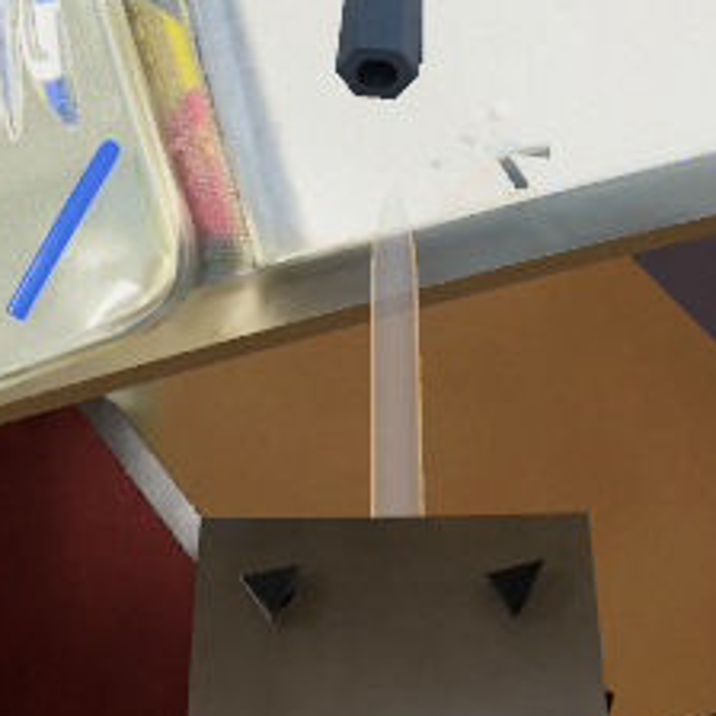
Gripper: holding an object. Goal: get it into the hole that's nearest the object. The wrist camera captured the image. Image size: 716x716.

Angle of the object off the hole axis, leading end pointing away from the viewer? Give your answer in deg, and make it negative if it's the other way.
+1
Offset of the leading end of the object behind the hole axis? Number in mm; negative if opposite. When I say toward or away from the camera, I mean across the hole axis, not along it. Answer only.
-2
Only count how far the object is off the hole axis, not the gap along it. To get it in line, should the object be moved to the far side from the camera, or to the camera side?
To the far side from the camera, 2 mm.
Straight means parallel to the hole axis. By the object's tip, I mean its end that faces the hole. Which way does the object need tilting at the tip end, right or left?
Right
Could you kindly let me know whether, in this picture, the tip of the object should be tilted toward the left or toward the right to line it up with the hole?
The tip should be tilted toward the right.
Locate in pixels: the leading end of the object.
(392, 196)
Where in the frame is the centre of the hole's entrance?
(376, 74)
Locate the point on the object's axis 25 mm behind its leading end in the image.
(394, 301)
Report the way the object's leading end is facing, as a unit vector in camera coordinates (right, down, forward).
[-0.02, -0.89, 0.45]
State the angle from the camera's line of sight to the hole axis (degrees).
45
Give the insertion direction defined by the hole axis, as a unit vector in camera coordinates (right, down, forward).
[0.03, -0.90, 0.44]
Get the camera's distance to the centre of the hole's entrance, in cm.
23.2 cm
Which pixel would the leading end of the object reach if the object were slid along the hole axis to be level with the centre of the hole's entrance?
(400, 68)
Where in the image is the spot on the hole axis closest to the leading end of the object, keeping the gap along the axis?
(366, 201)
